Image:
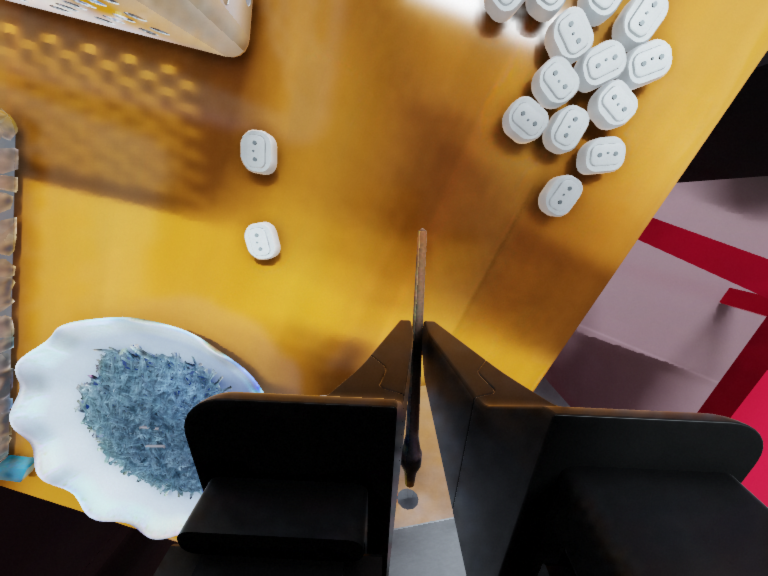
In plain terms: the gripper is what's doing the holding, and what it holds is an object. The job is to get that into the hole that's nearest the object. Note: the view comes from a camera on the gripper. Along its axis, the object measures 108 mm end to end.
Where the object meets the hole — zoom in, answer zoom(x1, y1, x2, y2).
zoom(330, 420, 460, 550)
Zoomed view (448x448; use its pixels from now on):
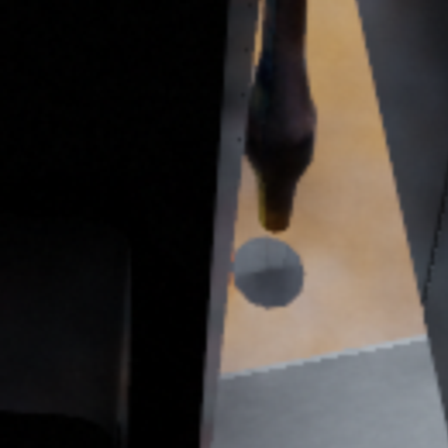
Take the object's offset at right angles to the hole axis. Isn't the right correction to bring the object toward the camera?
No
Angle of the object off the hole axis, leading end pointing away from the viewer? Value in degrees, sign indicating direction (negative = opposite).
-4
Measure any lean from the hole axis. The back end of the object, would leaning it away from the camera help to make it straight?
No
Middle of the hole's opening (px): (267, 271)
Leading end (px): (274, 219)
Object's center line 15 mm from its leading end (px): (279, 115)
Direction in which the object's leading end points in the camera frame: [-0.03, 0.98, 0.20]
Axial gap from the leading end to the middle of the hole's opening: 11.5 mm
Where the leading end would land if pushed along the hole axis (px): (269, 288)
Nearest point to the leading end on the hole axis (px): (273, 202)
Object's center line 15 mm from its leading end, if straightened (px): (281, 123)
